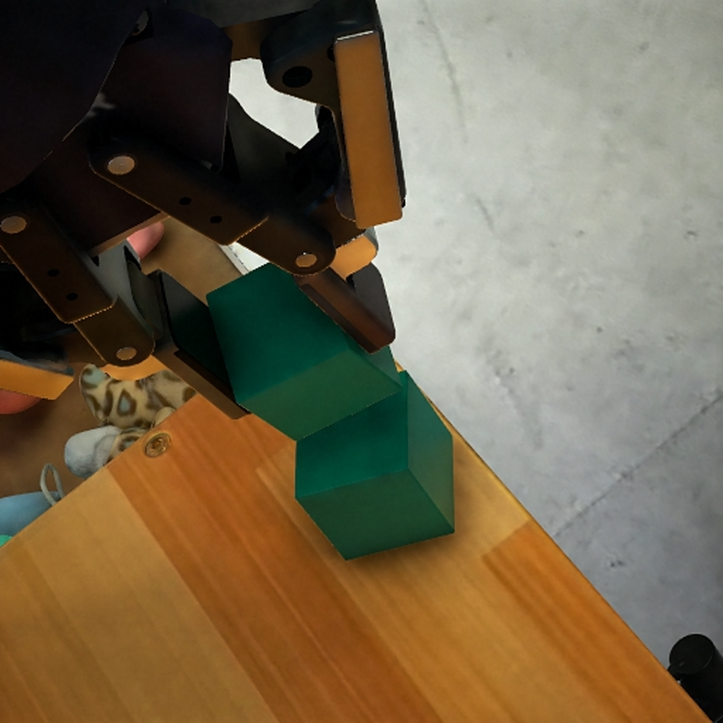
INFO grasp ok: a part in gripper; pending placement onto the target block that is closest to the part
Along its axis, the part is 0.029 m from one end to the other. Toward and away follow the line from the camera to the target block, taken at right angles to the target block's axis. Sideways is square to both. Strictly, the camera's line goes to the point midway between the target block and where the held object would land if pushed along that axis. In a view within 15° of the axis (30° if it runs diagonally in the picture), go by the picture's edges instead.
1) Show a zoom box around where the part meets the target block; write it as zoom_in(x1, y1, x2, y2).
zoom_in(140, 170, 570, 600)
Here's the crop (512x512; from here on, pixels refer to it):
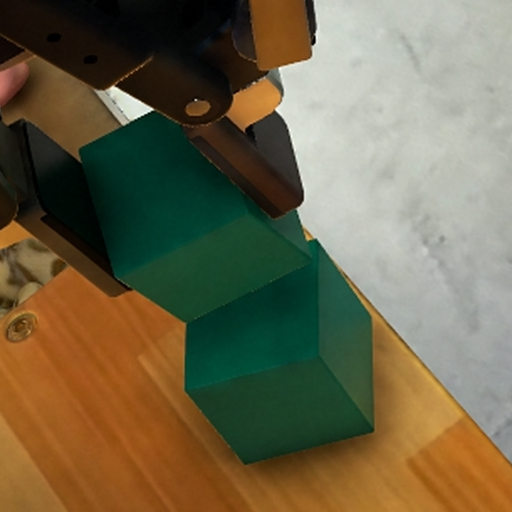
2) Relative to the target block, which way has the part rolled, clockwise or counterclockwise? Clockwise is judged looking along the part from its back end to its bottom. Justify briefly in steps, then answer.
Across its bottom, its midline runs from (165, 261) to (293, 197)
Matched to the target block, that would run from (163, 249) to (296, 209)
So it's rolled about 10° counterclockwise
Answer: counterclockwise
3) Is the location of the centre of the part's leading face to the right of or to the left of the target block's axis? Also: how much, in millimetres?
right, 6.5 mm
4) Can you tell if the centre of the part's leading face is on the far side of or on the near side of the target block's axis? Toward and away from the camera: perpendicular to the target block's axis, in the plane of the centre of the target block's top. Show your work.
Bottom at (229, 229), target block at (250, 313)
Gap along the axis ≈ 20.0 mm
Pushed straight on, it lands at (271, 287)
Its miss has a component of 7.8 px to the far side
Scale that way ≈ 3.63 px/mm
Offset = 7.8 / 3.63 = 2.1 mm
Answer: far side
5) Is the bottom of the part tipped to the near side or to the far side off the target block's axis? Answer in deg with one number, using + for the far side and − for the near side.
13
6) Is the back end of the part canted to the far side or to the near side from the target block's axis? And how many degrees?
near side, 13°
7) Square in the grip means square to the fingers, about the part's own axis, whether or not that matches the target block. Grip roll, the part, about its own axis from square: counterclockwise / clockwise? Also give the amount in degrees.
counterclockwise, 1°
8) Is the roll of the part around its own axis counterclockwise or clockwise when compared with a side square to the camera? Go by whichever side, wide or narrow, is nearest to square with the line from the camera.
clockwise
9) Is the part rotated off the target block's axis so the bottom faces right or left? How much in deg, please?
right, 9°
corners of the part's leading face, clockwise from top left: (146, 199), (273, 135), (314, 261), (184, 325)
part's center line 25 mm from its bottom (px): (170, 186)
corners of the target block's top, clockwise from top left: (185, 272), (317, 235), (318, 355), (181, 392)
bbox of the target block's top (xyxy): [181, 235, 318, 392]
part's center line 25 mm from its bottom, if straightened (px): (173, 153)
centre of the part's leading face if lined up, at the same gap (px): (207, 256)
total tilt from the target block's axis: 16°
